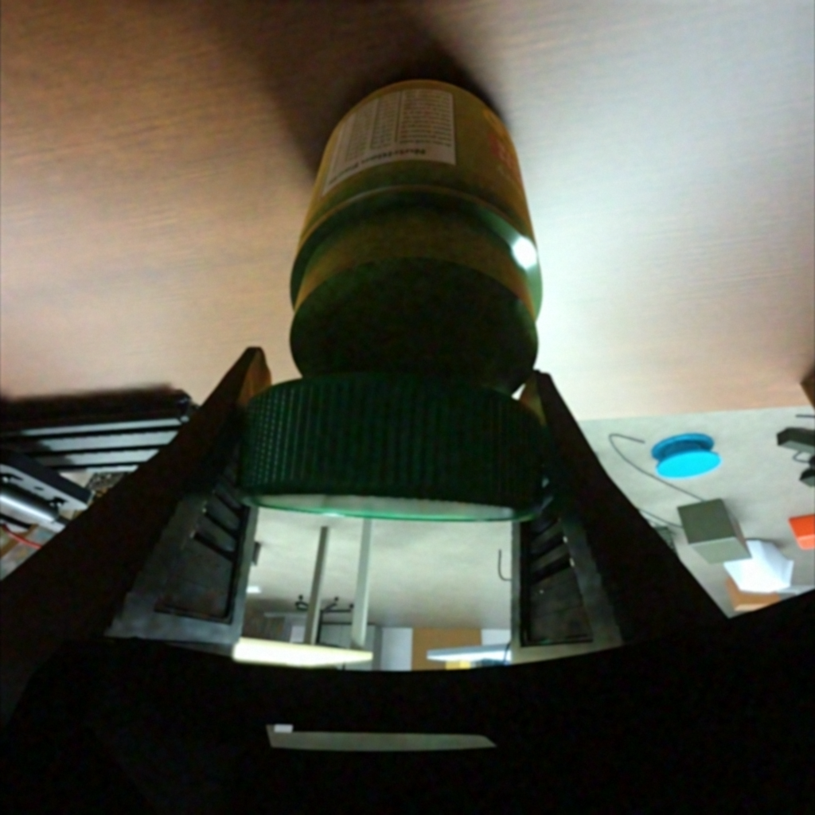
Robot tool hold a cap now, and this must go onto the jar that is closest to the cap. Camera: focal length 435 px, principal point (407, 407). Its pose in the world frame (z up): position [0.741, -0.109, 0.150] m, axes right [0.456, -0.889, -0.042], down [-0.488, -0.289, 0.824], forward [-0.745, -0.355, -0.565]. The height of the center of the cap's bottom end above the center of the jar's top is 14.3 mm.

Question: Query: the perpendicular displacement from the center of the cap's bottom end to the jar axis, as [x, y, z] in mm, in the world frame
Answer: [7.8, -0.4, 0.0]
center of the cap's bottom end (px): (394, 425)
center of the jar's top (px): (413, 362)

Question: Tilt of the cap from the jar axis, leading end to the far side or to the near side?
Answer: near side

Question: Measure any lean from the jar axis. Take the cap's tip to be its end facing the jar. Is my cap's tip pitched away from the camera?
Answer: No.
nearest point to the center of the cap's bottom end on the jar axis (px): (411, 410)

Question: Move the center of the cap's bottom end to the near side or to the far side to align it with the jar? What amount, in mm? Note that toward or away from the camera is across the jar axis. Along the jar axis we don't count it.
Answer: 6.9 mm to the near side

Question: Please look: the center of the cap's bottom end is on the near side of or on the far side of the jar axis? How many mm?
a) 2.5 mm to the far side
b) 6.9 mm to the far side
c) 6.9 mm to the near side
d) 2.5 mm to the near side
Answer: b
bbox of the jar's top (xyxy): [289, 258, 540, 427]

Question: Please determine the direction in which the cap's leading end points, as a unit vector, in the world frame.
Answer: [0.26, 0.12, -0.96]

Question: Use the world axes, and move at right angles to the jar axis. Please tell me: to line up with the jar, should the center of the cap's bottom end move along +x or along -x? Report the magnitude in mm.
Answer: 7.8 mm +x
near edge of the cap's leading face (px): (394, 372)
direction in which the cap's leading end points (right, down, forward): [0.05, -0.95, 0.30]
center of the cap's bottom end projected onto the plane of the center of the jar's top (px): (397, 378)
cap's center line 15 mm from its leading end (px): (390, 489)
